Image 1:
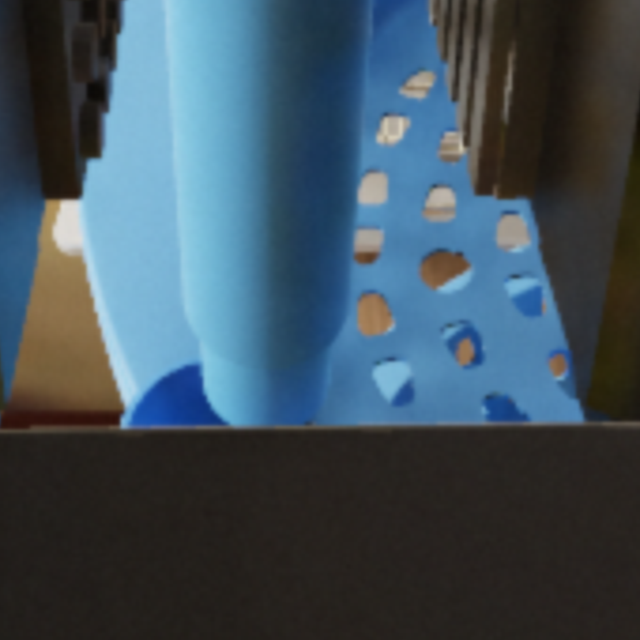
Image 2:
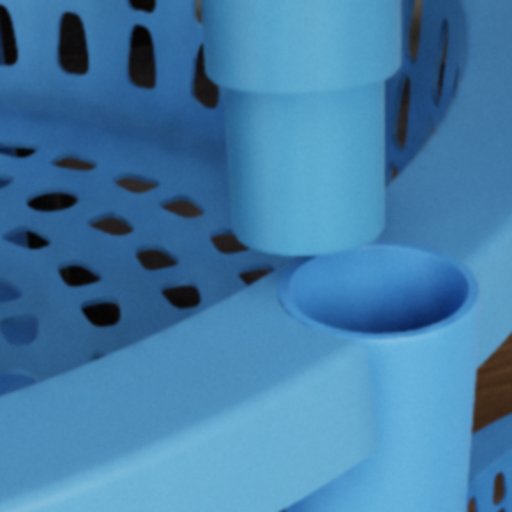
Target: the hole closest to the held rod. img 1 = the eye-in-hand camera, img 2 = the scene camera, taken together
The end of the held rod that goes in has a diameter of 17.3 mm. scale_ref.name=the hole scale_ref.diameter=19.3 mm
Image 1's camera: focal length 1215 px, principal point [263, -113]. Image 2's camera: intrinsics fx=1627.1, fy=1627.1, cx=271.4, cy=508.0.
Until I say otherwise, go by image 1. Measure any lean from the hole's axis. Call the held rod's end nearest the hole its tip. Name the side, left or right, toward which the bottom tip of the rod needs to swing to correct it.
right
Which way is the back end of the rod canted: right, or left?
It's canted right.
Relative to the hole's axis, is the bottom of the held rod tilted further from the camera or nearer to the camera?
Further
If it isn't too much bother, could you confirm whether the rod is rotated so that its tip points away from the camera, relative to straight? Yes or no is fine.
Yes
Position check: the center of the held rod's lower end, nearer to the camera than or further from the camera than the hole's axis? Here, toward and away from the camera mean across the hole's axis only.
Further
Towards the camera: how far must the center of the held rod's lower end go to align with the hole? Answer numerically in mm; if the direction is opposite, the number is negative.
1.9
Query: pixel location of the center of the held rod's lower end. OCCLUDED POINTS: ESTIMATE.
[266, 377]
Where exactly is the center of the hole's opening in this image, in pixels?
[200, 427]
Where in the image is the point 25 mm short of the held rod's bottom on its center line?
[267, 261]
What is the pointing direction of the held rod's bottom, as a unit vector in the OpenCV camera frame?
[0.00, 0.81, 0.59]
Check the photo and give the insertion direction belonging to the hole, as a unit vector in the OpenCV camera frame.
[0.14, 0.82, 0.55]
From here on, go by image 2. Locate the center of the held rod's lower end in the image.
[308, 231]
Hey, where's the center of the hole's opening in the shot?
[378, 287]
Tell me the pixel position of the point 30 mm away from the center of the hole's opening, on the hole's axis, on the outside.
[381, 22]
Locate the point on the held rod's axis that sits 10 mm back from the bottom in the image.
[305, 144]
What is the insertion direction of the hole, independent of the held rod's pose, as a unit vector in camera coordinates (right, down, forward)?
[0.03, 0.80, 0.60]
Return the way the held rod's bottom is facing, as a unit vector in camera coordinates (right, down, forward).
[0.04, 0.88, 0.48]
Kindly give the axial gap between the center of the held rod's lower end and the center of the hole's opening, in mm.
3.3
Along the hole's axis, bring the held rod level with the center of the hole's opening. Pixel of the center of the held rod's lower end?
[309, 257]
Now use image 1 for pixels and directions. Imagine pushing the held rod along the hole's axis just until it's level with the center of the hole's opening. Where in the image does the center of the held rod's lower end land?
[269, 392]
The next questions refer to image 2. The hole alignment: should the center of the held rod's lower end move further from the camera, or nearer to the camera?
Nearer
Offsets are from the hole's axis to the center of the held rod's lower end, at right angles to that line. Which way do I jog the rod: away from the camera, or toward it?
toward
